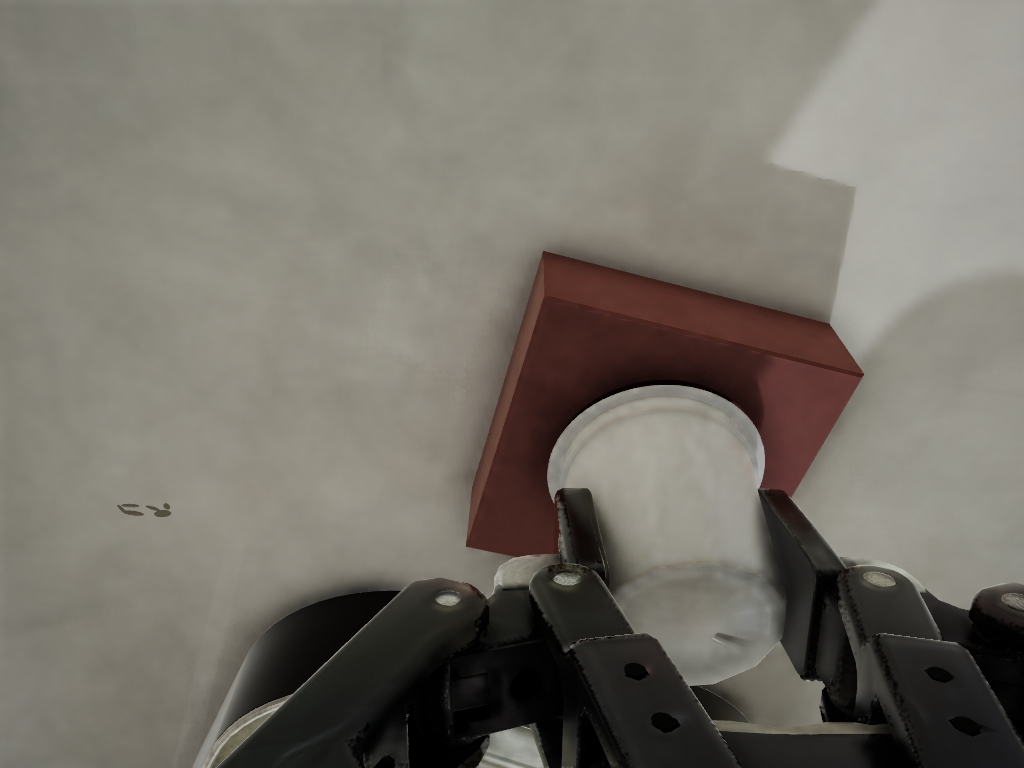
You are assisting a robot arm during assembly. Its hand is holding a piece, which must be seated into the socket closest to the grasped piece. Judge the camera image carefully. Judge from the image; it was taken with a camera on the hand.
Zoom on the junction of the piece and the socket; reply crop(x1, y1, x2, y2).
crop(350, 190, 870, 710)
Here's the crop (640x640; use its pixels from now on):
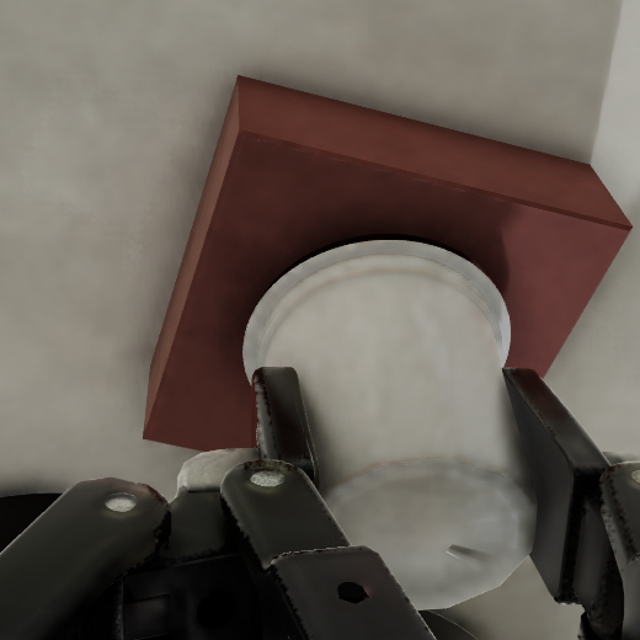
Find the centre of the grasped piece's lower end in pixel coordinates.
x=374, y=345
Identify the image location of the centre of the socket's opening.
x=376, y=343
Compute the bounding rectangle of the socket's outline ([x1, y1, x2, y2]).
[247, 233, 508, 438]
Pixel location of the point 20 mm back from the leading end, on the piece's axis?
x=390, y=419
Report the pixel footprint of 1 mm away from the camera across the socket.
3.9
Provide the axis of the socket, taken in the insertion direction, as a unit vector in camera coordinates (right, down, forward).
[0.02, -0.53, 0.85]
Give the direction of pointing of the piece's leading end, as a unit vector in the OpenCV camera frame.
[0.01, -0.56, 0.83]
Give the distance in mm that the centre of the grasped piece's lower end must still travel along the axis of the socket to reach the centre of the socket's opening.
5.6 mm
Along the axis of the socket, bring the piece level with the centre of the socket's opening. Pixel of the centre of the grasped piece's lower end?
x=370, y=327
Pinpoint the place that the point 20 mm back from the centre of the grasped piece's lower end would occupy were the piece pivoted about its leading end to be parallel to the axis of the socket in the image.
x=389, y=417
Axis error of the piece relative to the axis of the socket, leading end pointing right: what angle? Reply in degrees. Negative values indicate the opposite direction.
0
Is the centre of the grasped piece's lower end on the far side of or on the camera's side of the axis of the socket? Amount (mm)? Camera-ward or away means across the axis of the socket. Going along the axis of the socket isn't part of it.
4.1 mm to the camera's side
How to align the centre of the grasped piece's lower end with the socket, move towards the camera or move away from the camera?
Away
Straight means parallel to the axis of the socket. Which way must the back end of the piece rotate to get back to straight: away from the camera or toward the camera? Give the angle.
Toward the camera, 2°
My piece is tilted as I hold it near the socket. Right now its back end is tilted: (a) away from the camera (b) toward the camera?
a
